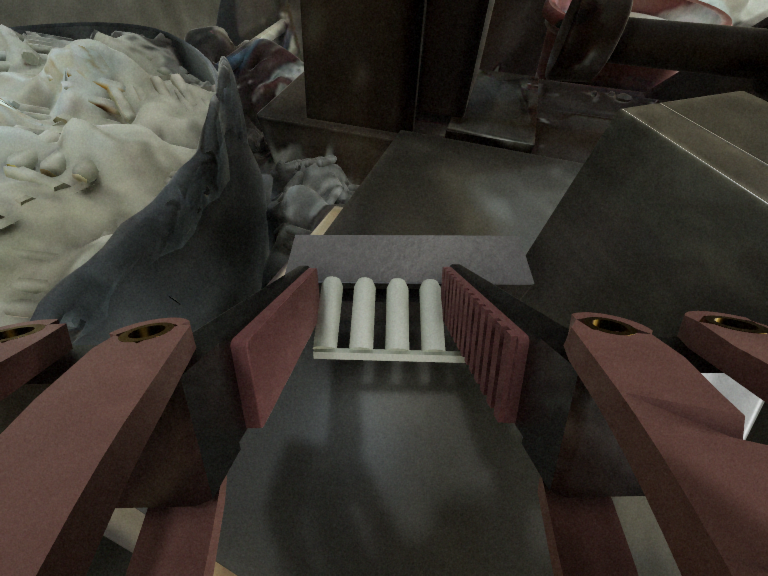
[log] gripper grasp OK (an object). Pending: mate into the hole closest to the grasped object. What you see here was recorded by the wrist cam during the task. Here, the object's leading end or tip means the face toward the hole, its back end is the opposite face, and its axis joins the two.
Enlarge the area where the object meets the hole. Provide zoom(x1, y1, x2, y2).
zoom(210, 180, 480, 450)
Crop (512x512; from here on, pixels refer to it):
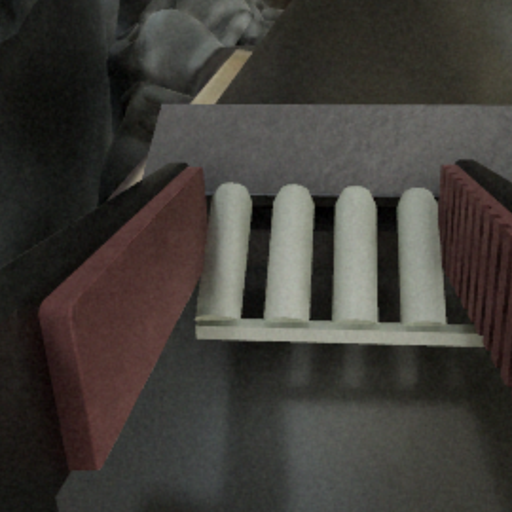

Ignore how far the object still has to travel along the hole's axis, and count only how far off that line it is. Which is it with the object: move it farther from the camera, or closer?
Move it farther from the camera, 14.2 mm.

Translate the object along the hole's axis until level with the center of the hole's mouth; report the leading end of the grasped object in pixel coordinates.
(325, 185)

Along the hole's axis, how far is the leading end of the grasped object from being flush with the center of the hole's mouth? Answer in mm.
1.6 mm

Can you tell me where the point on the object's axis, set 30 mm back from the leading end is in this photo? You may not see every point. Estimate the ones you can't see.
(320, 334)

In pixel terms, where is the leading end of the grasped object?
(325, 191)

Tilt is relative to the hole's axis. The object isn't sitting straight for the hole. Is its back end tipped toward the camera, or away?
Away

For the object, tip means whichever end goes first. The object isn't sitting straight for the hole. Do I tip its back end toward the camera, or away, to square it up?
Toward

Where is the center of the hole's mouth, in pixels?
(322, 219)

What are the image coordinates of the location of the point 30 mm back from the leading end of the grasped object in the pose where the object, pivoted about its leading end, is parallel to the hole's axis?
(320, 329)
